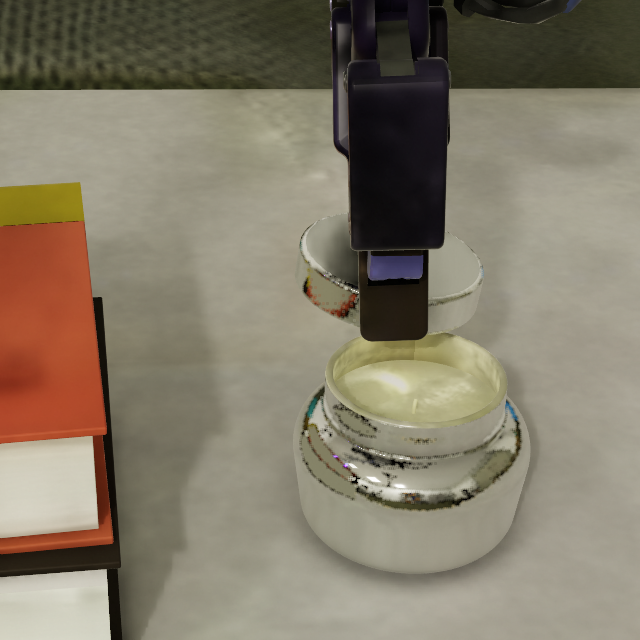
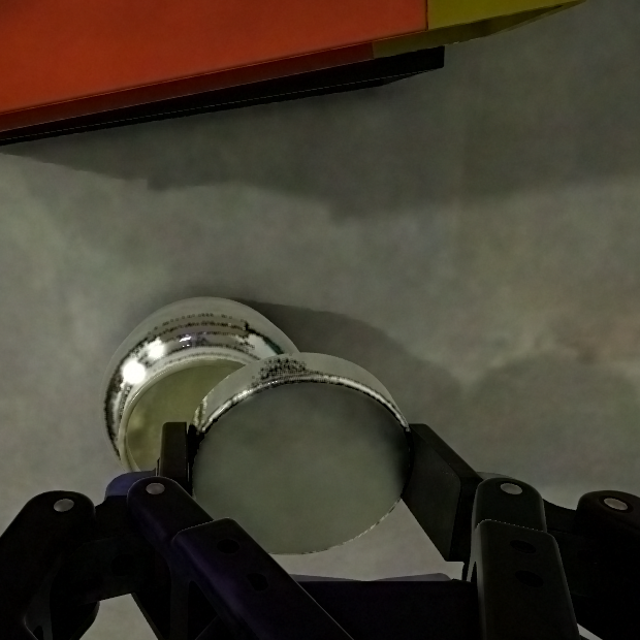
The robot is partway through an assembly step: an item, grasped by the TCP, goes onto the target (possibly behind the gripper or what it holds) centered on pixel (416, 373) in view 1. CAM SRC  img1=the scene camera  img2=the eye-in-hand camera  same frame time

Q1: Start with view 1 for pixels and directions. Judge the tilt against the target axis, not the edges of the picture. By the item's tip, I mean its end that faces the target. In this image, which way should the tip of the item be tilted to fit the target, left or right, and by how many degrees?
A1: Right, 7.4 degrees

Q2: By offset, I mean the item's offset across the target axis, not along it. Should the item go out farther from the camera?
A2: No

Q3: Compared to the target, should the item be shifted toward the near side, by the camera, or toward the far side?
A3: Toward the near side, 23 mm.

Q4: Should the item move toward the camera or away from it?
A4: toward

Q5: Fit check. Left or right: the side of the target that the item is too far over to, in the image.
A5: Left
